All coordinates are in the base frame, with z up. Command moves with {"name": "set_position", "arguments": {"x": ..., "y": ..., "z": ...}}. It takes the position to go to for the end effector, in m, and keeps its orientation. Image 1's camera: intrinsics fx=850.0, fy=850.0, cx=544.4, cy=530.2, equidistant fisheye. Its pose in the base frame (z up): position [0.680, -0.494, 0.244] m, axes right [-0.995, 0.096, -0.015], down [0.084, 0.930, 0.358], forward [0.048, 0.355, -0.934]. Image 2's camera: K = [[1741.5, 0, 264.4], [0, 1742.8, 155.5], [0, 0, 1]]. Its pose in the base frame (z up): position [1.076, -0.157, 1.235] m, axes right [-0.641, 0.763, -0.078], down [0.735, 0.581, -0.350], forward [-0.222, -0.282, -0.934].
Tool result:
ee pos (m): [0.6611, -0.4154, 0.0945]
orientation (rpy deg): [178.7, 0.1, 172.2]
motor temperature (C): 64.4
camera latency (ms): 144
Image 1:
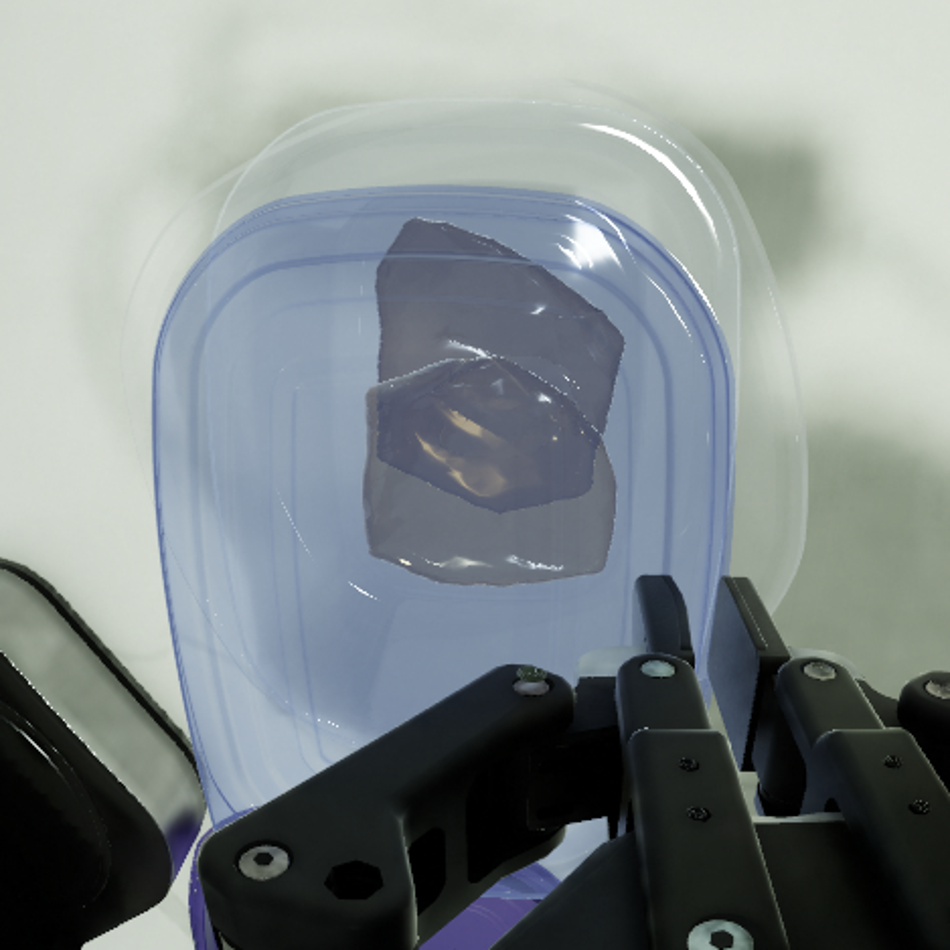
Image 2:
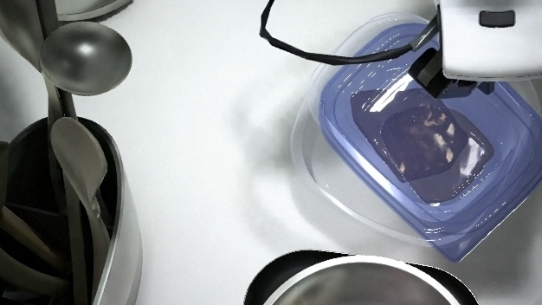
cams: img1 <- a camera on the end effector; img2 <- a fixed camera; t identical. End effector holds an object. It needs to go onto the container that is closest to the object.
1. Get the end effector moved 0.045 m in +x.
{"name": "set_position", "arguments": {"x": 0.7061, "y": -0.4154, "z": 0.0945}}
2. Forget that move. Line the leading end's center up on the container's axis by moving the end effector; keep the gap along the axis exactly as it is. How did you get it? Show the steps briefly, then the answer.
Now at [0.6611, -0.4154, 0.0945]
Move by [-0.0093, -0.0223, 0.0000]
x: 0.6611 - 0.0093 = 0.6518
y: -0.4154 - 0.0223 = -0.4377
z: 0.0945 + 0.0000 = 0.0945
=> {"name": "set_position", "arguments": {"x": 0.6518, "y": -0.4377, "z": 0.0945}}
